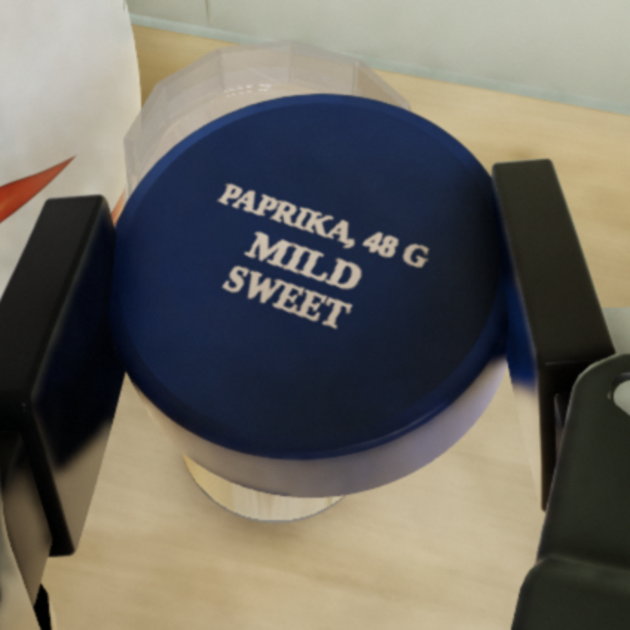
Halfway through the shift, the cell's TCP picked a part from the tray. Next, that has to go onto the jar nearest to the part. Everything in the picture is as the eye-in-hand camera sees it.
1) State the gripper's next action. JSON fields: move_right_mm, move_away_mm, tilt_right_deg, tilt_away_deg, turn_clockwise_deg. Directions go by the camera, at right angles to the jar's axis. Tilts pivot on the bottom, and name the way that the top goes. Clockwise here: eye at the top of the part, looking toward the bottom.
{"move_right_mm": -5.8, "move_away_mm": 28.4, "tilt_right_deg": 7, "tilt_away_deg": 2, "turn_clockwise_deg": 0}
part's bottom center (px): [318, 304]
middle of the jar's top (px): [275, 150]
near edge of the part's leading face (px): [324, 501]
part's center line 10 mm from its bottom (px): [309, 266]
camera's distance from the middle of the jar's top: 16.2 cm
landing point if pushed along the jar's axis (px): [318, 321]
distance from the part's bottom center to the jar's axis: 0.0290 m
